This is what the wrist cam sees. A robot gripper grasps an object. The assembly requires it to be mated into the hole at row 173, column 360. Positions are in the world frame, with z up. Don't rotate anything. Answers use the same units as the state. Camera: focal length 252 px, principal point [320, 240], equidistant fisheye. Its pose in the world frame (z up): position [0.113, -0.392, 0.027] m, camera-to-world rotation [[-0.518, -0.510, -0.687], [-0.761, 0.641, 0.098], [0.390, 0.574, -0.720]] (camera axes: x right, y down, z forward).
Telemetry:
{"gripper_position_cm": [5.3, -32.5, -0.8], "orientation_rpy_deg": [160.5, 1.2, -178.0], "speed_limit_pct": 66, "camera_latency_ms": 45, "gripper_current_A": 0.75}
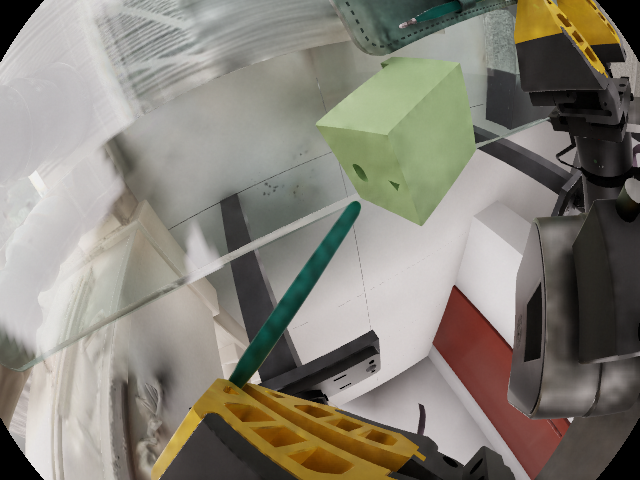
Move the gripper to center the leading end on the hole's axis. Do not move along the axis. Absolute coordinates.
[5.9, -32.5, -1.0]
